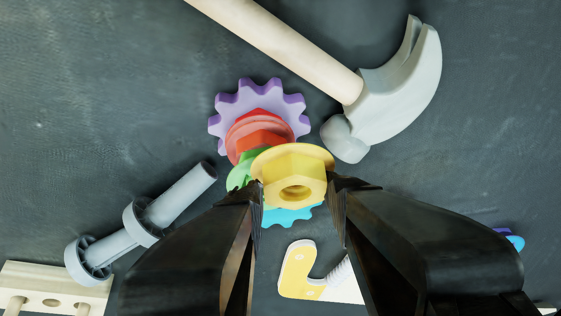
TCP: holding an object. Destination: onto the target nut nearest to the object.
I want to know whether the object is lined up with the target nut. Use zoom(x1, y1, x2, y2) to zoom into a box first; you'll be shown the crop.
zoom(110, 0, 380, 270)
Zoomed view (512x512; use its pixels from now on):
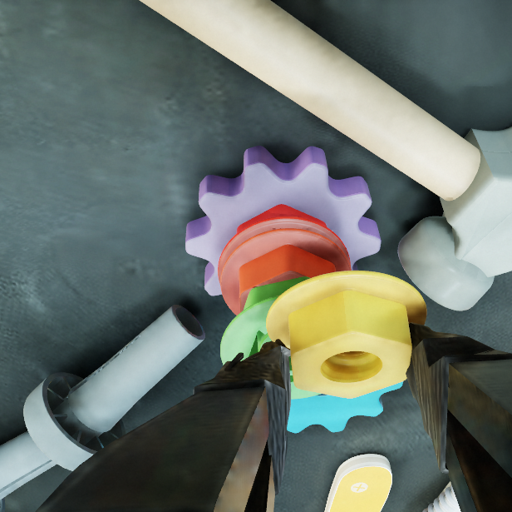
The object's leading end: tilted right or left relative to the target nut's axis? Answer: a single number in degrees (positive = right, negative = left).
2.5
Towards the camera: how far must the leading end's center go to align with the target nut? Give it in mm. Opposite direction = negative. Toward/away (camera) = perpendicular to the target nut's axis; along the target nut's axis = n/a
-15.4
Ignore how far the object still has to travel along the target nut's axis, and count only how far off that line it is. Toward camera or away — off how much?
15.4 mm toward the camera.
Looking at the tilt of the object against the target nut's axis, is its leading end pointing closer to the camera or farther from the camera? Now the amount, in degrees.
closer, 12.7°
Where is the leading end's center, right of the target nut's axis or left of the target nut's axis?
right
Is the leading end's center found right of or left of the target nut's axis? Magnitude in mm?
right, 12.6 mm
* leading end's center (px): (346, 317)
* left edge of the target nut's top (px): (220, 362)
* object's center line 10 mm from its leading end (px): (350, 357)
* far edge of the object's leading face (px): (349, 358)
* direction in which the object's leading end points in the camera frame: [-0.07, -0.81, 0.58]
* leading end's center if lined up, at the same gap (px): (296, 373)
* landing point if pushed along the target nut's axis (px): (342, 297)
